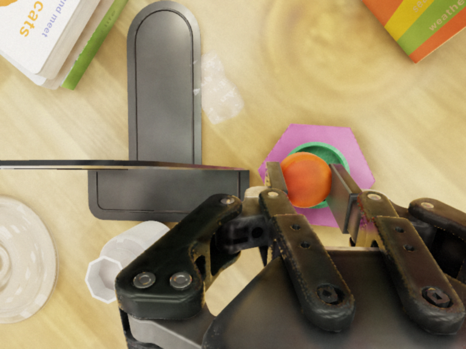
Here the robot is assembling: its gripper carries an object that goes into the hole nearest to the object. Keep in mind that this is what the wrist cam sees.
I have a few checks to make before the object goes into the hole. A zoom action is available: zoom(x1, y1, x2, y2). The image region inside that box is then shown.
zoom(220, 90, 390, 260)
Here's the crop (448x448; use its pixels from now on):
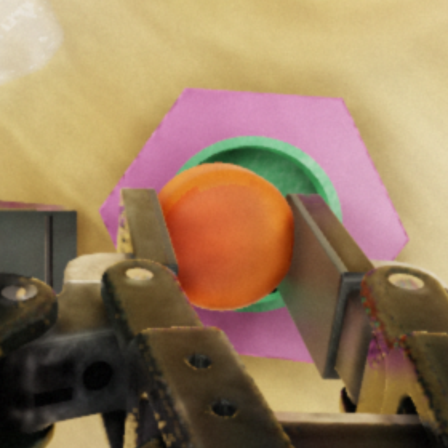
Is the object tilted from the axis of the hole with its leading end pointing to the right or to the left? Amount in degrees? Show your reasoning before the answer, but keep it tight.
Leading end at (213, 230)
10 mm back along its center line: (224, 241)
If it were straight, that would be at (216, 232)
The difference has a component of 8.6 px to the right
At about 5.05 px/mm, that's 8.6 / 5.05 = 1.7 mm
Its rear end leans asin(1.7 / 10) = 10° that way, so its leading end points to the left
=> left, 10°
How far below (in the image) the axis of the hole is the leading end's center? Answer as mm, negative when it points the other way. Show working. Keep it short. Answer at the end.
Leading end at (213, 230), hole at (249, 224)
Gap along the axis ≈ 7.7 mm
Pushed straight in, it lands at (211, 228)
Its miss has a component of 4.2 px toward the bottom of the picture
Scale that way ≈ 4.46 px/mm
Offset = 4.2 / 4.46 = 0.9 mm
=> 0.9
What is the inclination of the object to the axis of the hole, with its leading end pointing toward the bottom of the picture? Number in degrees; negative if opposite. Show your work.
Leading end at (213, 230)
10 mm back along its center line: (224, 241)
If it were straight, that would be at (216, 232)
The difference has a component of 8.6 px toward the bottom of the picture
At about 4.91 px/mm, that's 8.6 / 4.91 = 1.8 mm
Its rear end leans asin(1.8 / 10) = 10° that way, so its leading end points toward the top of the picture
=> -10
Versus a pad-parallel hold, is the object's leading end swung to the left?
yes
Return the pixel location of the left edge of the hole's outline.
(169, 224)
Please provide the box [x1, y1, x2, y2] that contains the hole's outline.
[169, 145, 332, 303]
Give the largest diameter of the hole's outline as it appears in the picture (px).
163 px
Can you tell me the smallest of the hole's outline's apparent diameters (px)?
157 px
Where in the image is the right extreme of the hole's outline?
(332, 225)
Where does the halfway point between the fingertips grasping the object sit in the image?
(215, 233)
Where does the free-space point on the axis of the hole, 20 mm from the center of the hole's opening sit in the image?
(259, 229)
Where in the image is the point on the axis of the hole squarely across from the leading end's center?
(252, 226)
